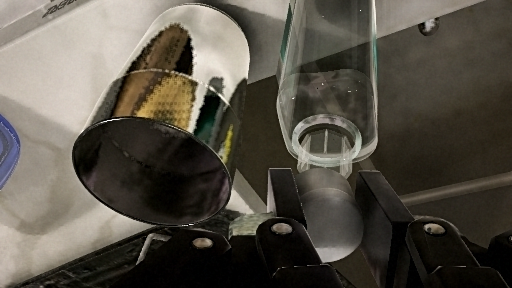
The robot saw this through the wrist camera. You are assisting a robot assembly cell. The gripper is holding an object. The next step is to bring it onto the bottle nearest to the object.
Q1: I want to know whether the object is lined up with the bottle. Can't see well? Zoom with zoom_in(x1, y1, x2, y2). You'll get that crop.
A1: zoom_in(240, 120, 390, 270)
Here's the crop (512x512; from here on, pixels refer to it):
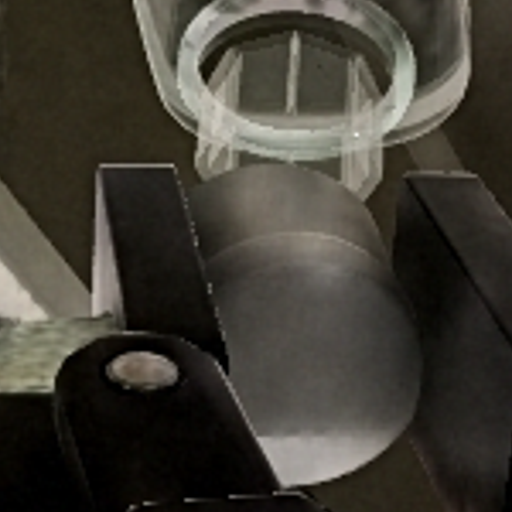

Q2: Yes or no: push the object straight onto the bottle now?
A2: No. Tilt the object's back end 12° left and 20° away from the camera, pivoting on its leading end. Move the object 1.7 mm right and 2.8 mm towards the camera. Then guide it straight on.
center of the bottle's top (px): (287, 172)
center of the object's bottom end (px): (262, 268)
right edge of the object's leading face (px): (382, 266)
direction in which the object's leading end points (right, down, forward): [-0.06, -0.43, 0.90]
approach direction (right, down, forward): [0.14, -0.71, 0.69]
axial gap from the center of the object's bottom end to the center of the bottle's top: 10.0 mm
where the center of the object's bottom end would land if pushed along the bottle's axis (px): (269, 190)
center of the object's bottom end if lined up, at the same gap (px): (281, 251)
